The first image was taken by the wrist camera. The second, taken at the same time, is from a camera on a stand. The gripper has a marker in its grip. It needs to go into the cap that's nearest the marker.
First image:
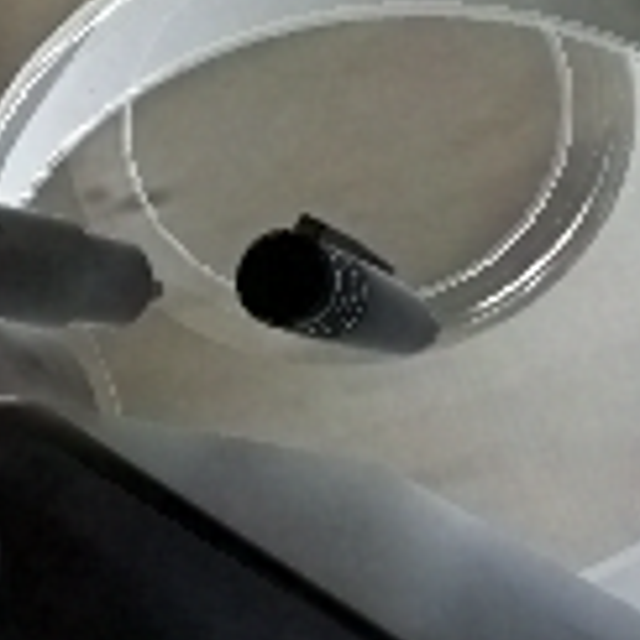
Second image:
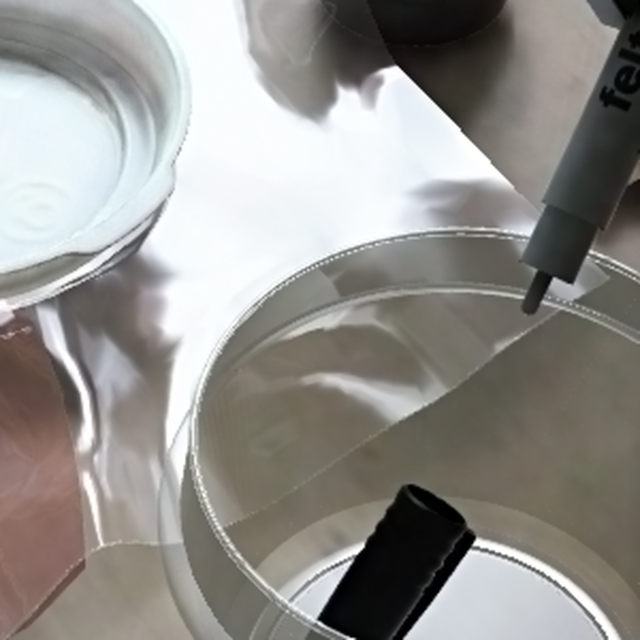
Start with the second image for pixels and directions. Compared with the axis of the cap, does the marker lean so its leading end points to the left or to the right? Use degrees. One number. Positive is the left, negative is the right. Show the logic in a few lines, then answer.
Leading end at [525, 314]
30 mm back along its center line: [609, 138]
If it were straight, that would be at [633, 151]
The difference has a component of 27.1 px to the left
At about 6.55 px/mm, that's 27.1 / 6.55 = 4.1 mm
Its rear end leans asin(4.1 / 30) = 8° that way, so its leading end points to the right
Answer: -8

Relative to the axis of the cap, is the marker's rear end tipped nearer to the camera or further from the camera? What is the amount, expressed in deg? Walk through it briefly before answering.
If it were straight, the marker would be seen about 83° from end-on
It's seen about 89° from end-on
Its rear end leans 89 - 83 = 6° further from the camera, so its leading end points nearer to the camera
Answer: further, 6 degrees

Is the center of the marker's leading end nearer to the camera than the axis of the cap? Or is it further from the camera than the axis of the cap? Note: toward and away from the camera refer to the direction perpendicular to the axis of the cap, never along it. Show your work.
The second image: leading end at [525, 314], cap at [436, 504]
The first image: leading end at [159, 290], cap at [282, 277]
Let g be the gap along the axis, d the offset away from the second image's camera, and s the offset to the right in the second image
s ≈ -4.7 mm
In the second image it looks 32.4 mm out along the axis: 0.98 g + 0.21 d = 32.4
In the first image it looks 10.8 mm out along the axis: 0.4 g + 0.88 d - 0.26 s = 10.8
Solving: g = 34.0 mm, d = -4.6 mm
Answer: nearer

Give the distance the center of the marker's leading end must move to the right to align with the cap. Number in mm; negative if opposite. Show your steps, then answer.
Leading end at [525, 314], cap at [436, 504]
Gap along the axis ≈ 34.2 mm
Pushed straight in, it lands at [408, 493]
Its miss has a component of 29.5 px to the left
Scale that way ≈ 6.3 px/mm
Offset = 29.5 / 6.3 = 4.7 mm
Answer: 4.7

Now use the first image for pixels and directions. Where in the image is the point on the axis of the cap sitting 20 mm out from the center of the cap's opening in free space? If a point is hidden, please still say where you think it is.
[212, 250]

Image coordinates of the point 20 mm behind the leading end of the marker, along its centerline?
[29, 268]

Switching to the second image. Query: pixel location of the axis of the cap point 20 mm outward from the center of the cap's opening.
[504, 402]

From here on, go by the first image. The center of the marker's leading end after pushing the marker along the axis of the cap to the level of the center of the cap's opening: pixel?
[287, 331]

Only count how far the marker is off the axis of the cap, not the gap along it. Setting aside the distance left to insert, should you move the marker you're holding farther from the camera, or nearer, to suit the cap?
Farther

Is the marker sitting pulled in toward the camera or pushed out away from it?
Pulled in toward the camera, 3.0 mm.

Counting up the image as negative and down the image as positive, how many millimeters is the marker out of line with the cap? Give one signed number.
+6.0 mm
